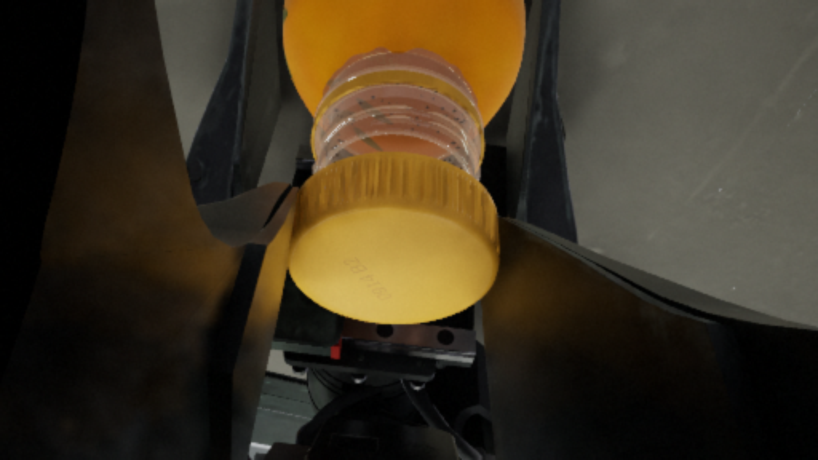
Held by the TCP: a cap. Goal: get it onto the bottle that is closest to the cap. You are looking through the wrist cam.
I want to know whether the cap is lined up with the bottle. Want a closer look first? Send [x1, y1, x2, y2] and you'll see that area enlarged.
[200, 0, 530, 330]
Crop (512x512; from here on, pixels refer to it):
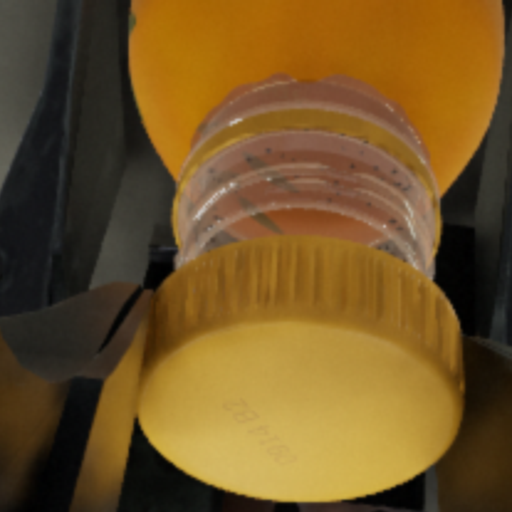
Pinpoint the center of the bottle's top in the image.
[303, 291]
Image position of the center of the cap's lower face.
[301, 345]
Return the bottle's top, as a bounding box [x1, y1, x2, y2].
[179, 200, 427, 366]
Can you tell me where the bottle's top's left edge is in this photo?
[179, 284]
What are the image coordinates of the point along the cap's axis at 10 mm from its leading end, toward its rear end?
[298, 410]
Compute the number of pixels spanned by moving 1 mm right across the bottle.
7.1
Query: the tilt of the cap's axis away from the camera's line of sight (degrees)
51°
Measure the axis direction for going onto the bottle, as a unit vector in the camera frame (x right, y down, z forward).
[0.03, -0.78, 0.63]
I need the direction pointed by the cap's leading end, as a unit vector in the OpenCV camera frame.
[0.02, -0.79, 0.62]
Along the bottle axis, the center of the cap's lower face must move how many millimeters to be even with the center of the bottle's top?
14.1 mm
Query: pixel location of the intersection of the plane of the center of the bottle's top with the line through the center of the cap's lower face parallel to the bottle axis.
[306, 266]
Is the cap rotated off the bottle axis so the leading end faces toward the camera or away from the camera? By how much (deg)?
Toward, 1°
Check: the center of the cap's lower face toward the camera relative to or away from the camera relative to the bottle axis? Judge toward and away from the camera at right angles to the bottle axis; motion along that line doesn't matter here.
Toward
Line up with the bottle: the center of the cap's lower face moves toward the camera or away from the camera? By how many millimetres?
Away, 5.2 mm
